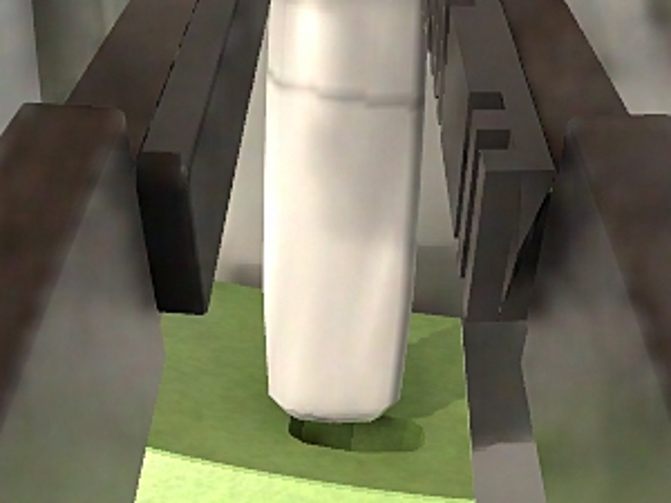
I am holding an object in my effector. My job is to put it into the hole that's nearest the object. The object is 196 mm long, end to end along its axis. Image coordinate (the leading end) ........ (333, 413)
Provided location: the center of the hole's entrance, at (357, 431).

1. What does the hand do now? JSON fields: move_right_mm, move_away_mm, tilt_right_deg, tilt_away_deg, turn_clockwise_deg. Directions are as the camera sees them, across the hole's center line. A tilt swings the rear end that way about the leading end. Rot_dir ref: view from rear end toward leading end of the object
{"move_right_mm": 4.0, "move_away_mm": -1.9, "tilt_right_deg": 4, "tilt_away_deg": 13, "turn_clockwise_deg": 0}
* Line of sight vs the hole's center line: 54°
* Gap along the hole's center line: 1.4 mm
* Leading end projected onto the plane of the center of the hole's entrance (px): (332, 420)
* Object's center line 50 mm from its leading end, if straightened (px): (379, 107)
